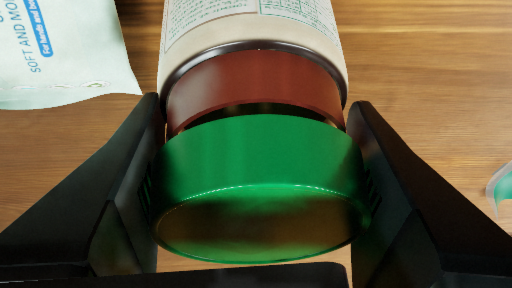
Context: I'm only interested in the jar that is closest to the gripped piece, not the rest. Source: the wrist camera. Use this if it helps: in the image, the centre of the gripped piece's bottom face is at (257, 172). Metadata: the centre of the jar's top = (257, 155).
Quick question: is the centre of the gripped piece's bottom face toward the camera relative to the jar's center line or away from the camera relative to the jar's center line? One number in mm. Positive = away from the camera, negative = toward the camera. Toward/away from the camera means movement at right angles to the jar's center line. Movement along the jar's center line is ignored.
+2.4
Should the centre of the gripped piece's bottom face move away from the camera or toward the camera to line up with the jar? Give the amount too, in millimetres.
toward, 2.4 mm
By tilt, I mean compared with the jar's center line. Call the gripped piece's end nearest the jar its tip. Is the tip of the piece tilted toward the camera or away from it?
toward
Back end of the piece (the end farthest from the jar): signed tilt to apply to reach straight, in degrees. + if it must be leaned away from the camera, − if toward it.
-2°
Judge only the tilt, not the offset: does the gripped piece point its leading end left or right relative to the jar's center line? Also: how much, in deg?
right, 1 degree
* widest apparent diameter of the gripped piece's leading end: 211 px
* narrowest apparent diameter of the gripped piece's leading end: 98 px
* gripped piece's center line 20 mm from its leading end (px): (260, 231)
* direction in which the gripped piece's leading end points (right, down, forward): [-0.05, -0.86, 0.51]
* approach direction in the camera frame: [-0.06, -0.84, 0.54]
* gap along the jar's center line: 5.0 mm
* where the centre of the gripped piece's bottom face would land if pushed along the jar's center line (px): (256, 159)
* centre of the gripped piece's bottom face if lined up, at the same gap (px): (258, 169)
